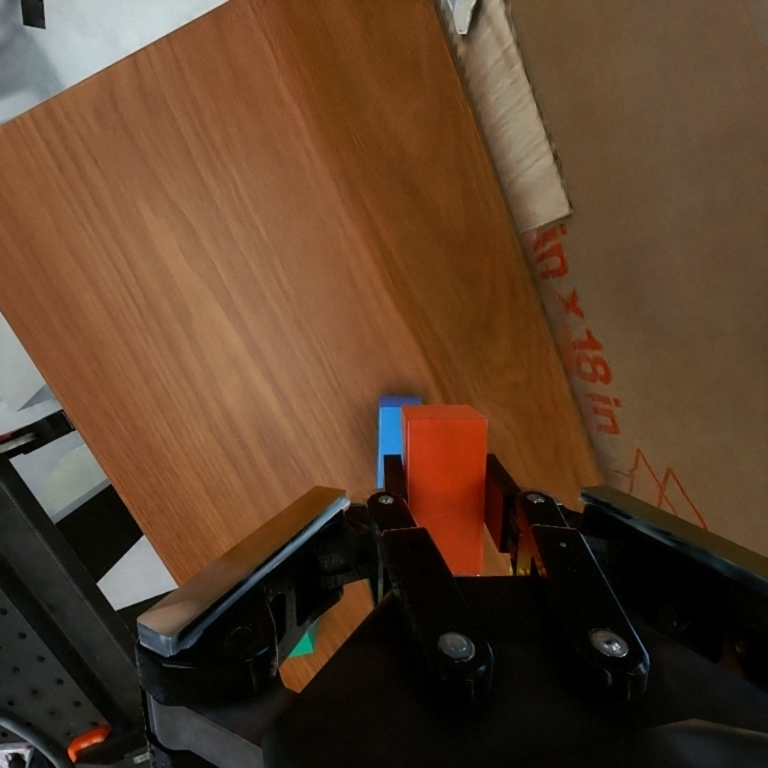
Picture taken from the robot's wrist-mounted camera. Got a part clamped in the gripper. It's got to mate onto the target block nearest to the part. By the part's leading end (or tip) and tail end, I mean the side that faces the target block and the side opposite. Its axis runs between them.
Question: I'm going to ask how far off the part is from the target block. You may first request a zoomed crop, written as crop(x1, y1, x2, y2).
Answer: crop(290, 280, 590, 580)
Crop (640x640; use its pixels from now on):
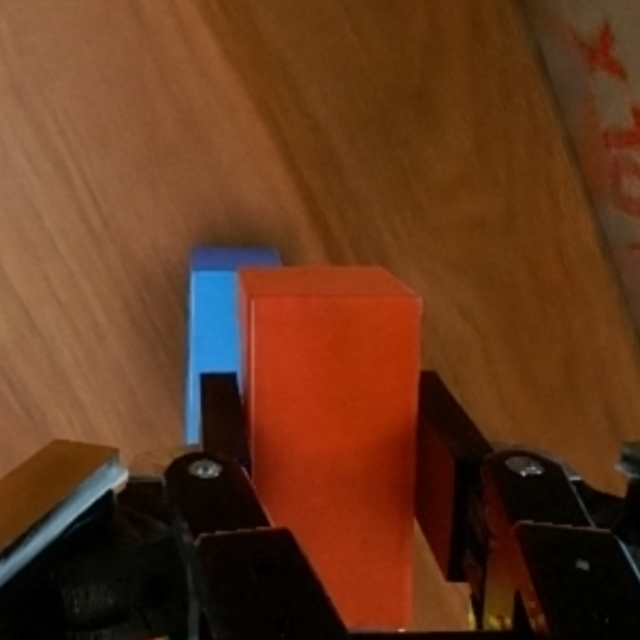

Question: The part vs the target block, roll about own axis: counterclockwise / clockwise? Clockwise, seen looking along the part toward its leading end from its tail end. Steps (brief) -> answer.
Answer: Across its leading end, its midline runs from [235, 410] to [379, 410]
Matched to the target block, that would run from [235, 408] to [378, 411]
So it's rolled about 2° counterclockwise
=> Counterclockwise

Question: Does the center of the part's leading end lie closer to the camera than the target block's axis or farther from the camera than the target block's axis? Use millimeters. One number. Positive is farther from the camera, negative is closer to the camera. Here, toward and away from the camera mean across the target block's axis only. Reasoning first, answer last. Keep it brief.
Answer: Leading end at [307, 410], target block at [234, 364]
Gap along the axis ≈ 86.1 mm
Pushed straight on, it lands at [271, 286]
Its miss has a component of 70.3 px closer to the camera
Scale that way ≈ 3.11 px/mm
Offset = 70.3 / 3.11 = 22.6 mm
=> -22.6

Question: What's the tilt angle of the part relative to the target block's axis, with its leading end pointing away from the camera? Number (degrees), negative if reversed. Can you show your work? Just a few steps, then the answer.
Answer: If it were straight, the part would be seen about 26° from end-on
It's seen about 21° from end-on
Its tail end leans 26 - 21 = 5° closer to the camera, so its leading end points farther from the camera
=> +5

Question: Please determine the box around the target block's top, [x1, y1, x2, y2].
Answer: [184, 269, 286, 456]

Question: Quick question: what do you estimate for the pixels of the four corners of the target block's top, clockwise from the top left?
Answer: [189, 269], [286, 271], [277, 456], [184, 453]

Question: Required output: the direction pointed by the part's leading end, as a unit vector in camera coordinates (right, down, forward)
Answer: [-0.01, -0.12, 0.99]

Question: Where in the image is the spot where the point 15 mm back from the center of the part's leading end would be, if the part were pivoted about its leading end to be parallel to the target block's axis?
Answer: [317, 445]
